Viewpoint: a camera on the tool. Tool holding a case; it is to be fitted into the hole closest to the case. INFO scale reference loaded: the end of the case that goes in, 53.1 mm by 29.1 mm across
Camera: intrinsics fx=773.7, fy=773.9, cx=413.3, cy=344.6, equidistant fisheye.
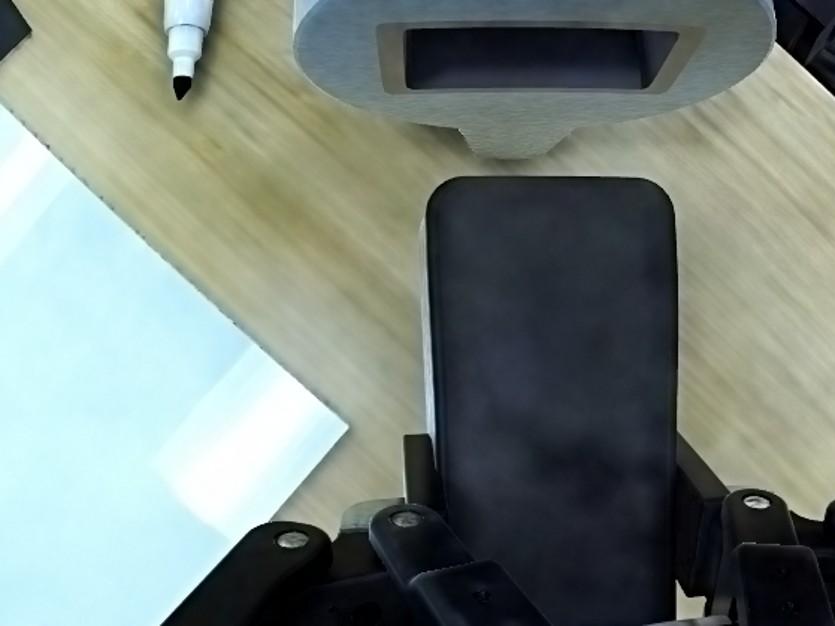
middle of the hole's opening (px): (536, 60)
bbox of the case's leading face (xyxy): [437, 168, 648, 205]
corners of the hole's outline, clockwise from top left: (397, 29), (686, 32), (646, 89), (406, 89)
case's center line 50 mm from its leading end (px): (548, 420)
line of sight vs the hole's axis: 67°
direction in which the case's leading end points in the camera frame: [-0.01, -1.00, 0.07]
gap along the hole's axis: 28 mm
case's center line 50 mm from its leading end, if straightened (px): (548, 420)
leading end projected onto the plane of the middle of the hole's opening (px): (535, 70)
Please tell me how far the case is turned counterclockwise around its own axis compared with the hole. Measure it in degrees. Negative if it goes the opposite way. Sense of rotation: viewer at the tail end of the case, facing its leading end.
-3
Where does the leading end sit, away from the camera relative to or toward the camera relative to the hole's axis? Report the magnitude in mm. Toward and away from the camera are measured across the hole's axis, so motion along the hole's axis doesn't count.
away, 6 mm
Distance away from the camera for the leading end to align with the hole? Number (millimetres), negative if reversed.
-6
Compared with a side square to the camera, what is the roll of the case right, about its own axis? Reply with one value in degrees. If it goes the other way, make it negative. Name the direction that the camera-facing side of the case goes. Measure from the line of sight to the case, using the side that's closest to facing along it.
10
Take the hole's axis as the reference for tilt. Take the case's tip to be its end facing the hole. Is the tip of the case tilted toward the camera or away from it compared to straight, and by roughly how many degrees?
Away from the camera, 2°
